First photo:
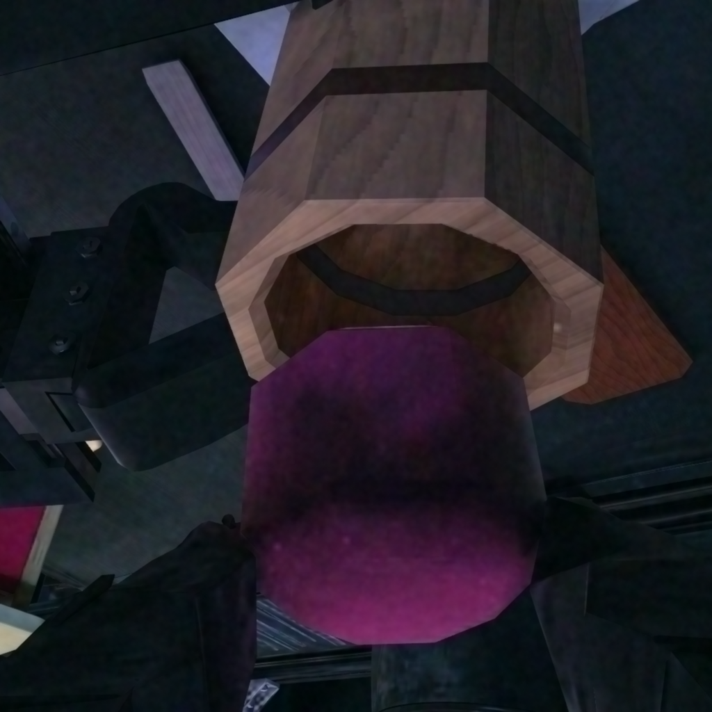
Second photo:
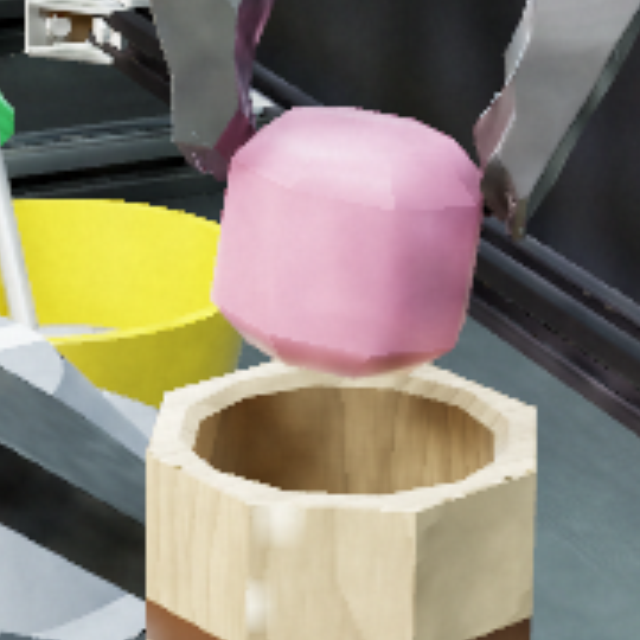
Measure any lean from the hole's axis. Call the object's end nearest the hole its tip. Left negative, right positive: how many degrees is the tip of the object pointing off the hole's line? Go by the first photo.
-7°
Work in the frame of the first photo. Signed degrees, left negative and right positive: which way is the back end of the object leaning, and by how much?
+7°
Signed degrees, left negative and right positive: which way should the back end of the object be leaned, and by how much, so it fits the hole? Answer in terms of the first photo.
-7°
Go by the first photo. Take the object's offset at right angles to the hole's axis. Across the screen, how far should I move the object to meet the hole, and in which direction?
2.0 mm to the right
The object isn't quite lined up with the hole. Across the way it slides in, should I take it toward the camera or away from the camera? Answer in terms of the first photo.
away
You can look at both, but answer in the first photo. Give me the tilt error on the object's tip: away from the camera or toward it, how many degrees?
Away from the camera, 5°
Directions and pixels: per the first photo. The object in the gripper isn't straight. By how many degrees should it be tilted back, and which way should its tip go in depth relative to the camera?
5°, tip toward the camera
